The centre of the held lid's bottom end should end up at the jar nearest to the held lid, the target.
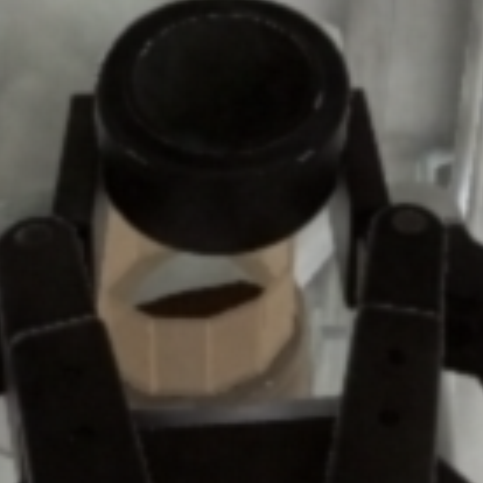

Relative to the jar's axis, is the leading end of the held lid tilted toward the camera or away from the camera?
Away

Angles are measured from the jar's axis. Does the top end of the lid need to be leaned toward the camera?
No

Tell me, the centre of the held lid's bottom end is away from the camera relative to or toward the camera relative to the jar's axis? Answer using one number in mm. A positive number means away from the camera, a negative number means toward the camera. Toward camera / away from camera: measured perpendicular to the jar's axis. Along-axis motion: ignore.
+10

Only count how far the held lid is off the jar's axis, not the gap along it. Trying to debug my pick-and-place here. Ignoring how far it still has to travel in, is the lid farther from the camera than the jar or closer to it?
Farther

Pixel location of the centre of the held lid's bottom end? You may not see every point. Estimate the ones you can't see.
[222, 152]

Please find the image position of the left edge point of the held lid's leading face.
[100, 155]

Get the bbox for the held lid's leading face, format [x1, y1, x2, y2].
[100, 66, 340, 256]

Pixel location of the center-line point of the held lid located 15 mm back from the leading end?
[224, 96]

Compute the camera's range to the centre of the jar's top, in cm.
19.5 cm

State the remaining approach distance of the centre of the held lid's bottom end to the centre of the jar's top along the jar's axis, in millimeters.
12 mm

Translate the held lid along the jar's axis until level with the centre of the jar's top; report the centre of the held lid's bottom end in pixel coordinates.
[222, 204]
